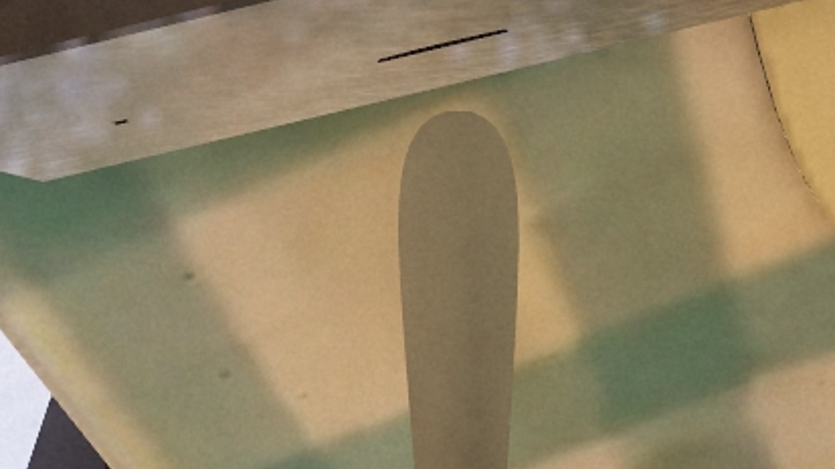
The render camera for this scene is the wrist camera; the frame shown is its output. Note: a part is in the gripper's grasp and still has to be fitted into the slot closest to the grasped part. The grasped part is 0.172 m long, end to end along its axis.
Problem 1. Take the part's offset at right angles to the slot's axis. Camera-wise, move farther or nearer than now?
Nearer
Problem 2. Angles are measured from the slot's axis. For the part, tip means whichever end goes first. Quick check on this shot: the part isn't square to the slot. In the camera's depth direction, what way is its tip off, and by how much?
Toward the camera, 6°
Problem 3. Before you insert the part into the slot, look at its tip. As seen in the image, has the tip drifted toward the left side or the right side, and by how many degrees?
The right side, 13 degrees
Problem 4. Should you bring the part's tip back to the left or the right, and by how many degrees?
The left, 13°
